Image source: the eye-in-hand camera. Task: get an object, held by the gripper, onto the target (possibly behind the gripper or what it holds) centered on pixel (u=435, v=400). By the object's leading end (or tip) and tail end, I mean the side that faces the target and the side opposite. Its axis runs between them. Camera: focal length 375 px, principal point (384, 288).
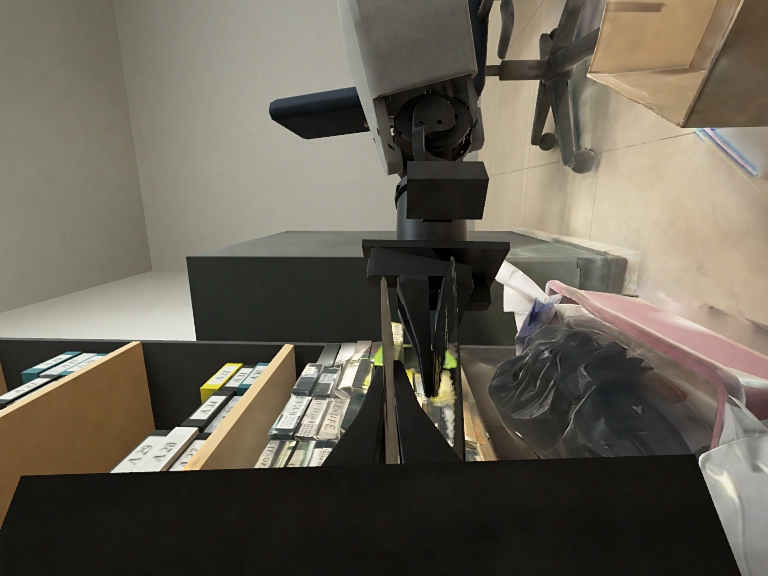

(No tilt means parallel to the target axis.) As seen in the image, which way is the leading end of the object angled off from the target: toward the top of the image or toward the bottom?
top
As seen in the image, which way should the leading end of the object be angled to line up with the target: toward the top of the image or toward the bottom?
bottom
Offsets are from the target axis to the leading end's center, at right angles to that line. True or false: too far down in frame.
False
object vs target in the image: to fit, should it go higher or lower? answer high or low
low
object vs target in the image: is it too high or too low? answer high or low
high
